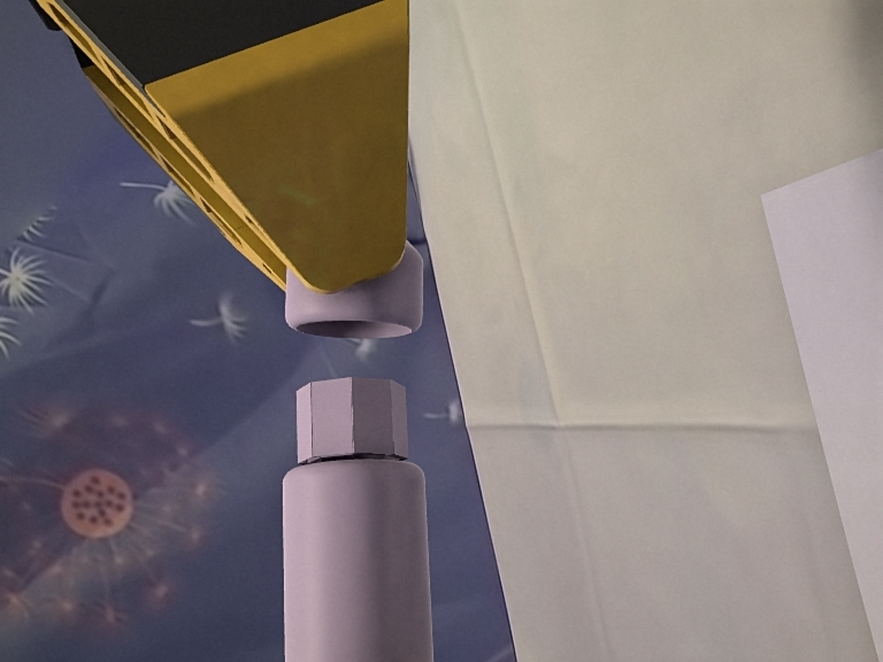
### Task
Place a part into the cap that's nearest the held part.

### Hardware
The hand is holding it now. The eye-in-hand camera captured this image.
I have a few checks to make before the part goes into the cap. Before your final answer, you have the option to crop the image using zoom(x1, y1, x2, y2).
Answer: zoom(140, 122, 680, 662)
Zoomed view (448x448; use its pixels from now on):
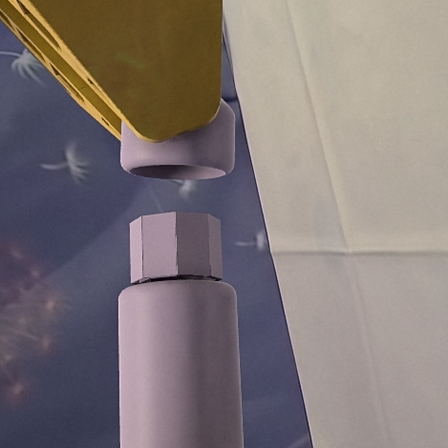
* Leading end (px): (175, 221)
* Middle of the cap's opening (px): (177, 172)
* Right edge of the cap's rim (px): (226, 173)
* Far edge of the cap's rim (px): (177, 179)
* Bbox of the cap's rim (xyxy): [128, 164, 225, 179]
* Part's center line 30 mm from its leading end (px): (180, 385)
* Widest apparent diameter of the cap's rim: 97 px
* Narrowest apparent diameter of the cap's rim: 15 px
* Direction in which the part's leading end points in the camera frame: [-0.05, -0.96, 0.26]
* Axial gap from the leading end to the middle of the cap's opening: 9.5 mm
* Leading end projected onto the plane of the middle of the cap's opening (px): (176, 171)
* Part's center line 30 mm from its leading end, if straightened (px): (171, 385)
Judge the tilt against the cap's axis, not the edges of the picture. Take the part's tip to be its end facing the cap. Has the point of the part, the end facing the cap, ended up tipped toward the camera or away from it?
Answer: Away from it
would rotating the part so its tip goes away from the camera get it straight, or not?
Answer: no
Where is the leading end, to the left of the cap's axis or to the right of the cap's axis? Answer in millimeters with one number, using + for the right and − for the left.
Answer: -0.3
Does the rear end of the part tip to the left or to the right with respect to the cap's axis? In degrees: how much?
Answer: Right, 3°
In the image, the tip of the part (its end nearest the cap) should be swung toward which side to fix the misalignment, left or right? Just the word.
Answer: right
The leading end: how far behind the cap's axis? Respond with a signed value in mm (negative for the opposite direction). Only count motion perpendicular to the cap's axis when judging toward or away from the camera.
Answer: -0.6
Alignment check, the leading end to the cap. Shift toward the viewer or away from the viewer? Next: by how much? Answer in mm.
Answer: Away, 0.6 mm
